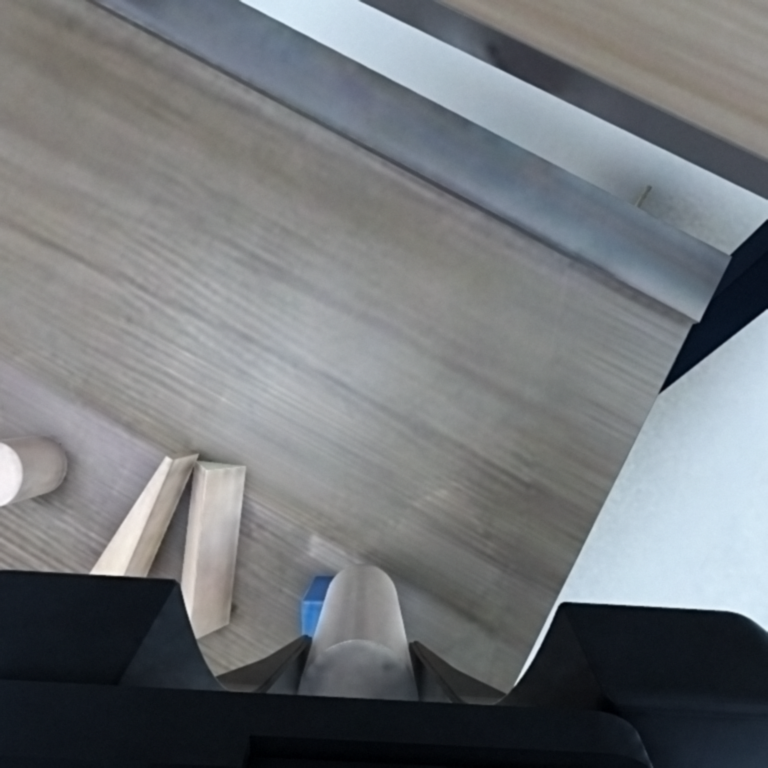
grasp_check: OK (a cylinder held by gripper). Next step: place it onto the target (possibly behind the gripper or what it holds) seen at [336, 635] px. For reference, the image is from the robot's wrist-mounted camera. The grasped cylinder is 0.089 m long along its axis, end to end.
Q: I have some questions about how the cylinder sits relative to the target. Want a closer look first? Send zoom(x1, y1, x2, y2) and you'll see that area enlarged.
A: zoom(110, 368, 510, 768)
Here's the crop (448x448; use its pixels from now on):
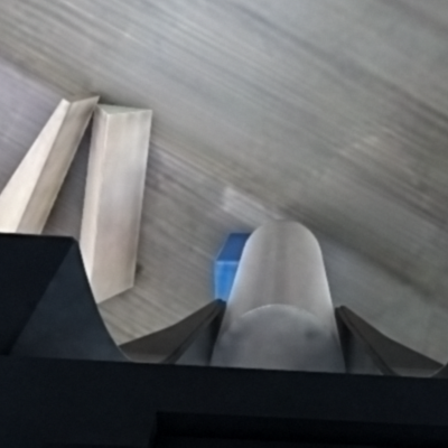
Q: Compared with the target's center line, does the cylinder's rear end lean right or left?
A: Right
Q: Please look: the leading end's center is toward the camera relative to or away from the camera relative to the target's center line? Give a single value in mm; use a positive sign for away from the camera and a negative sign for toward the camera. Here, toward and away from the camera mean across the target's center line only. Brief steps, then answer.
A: Leading end at (281, 260), target at (253, 299)
Gap along the axis ≈ 4.7 mm
Pushed straight on, it lands at (283, 255)
Its miss has a component of 50.8 px toward the camera
Scale that way ≈ 2.7 px/mm
Offset = 50.8 / 2.7 = 18.8 mm
=> -18.8
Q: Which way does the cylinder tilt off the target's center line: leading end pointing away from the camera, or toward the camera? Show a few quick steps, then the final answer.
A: If it were straight, the cylinder would be seen about 22° from end-on
It's seen about 15° from end-on
Its rear end leans 22 - 15 = 7° toward the camera, so its leading end points away from the camera
=> Away
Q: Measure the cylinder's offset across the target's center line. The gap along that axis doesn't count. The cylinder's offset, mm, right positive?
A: 6.6 mm
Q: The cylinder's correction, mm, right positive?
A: -6.6 mm
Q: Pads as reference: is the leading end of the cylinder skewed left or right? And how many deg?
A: 0 degrees
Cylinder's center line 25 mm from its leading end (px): (281, 282)
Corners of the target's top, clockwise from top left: (213, 260), (292, 261), (292, 339), (214, 338)
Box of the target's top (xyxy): [213, 260, 292, 339]
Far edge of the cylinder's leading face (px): (271, 301)
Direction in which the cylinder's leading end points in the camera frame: [-0.03, 0.14, 0.99]
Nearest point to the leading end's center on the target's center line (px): (251, 305)
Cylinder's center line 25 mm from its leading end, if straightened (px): (275, 291)
